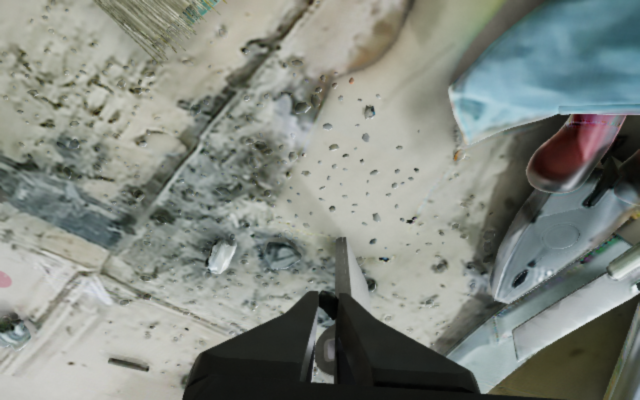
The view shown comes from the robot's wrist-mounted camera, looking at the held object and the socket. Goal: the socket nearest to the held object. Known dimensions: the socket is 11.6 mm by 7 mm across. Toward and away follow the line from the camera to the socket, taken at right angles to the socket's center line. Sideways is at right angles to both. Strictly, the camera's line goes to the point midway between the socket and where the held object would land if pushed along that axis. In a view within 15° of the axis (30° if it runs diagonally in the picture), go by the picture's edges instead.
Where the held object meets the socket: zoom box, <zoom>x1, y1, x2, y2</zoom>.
<zoom>290, 280, 390, 380</zoom>
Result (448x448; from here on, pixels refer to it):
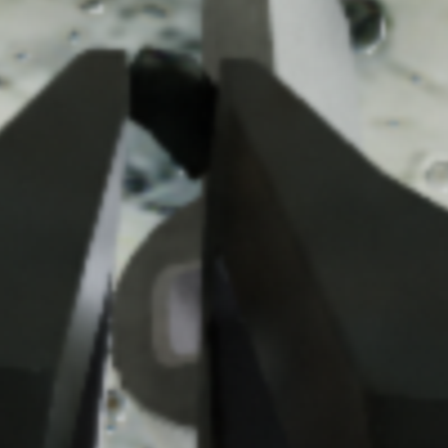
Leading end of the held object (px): [207, 172]
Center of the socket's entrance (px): [246, 299]
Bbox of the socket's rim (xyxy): [167, 242, 327, 357]
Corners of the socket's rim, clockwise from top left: [167, 275], [322, 242], [327, 324], [169, 357]
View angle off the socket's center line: 38.8 degrees
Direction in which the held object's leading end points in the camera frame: [0.37, 0.73, 0.58]
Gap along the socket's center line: 13.8 mm
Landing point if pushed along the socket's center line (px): [268, 287]
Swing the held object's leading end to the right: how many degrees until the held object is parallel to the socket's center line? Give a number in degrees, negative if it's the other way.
-1.2
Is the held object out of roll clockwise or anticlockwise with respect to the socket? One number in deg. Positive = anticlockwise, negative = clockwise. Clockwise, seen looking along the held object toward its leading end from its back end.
-3.2
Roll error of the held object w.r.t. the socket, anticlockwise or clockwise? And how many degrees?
Clockwise, 3.2 degrees
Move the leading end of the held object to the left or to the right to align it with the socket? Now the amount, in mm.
Left, 1.8 mm
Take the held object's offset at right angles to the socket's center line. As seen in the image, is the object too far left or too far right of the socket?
Too far right
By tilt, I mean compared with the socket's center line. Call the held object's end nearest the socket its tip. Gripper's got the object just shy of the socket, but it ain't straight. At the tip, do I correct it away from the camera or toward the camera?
Away
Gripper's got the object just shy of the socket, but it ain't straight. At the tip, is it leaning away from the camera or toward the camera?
Toward
